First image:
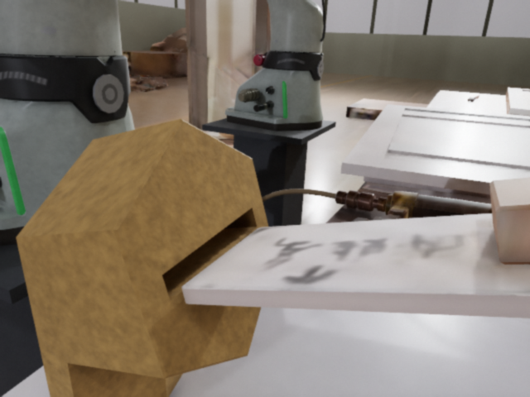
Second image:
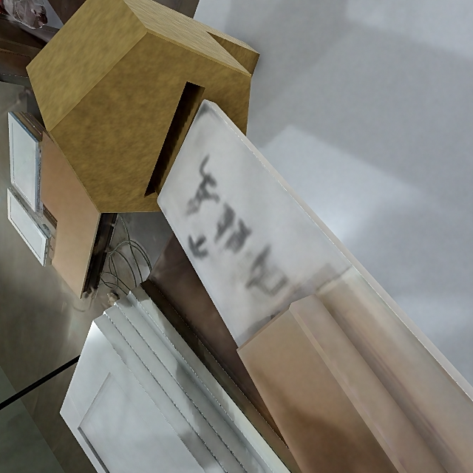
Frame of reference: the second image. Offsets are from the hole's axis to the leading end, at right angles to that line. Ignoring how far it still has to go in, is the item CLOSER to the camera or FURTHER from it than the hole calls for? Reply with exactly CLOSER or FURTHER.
FURTHER

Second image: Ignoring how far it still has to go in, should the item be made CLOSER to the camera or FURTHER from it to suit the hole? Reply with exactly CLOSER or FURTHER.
CLOSER

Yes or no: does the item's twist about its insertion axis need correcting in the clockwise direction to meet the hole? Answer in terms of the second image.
No

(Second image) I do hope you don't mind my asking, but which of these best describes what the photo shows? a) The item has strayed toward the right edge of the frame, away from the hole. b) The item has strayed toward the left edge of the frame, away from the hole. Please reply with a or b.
a

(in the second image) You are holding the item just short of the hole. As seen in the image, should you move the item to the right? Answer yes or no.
No
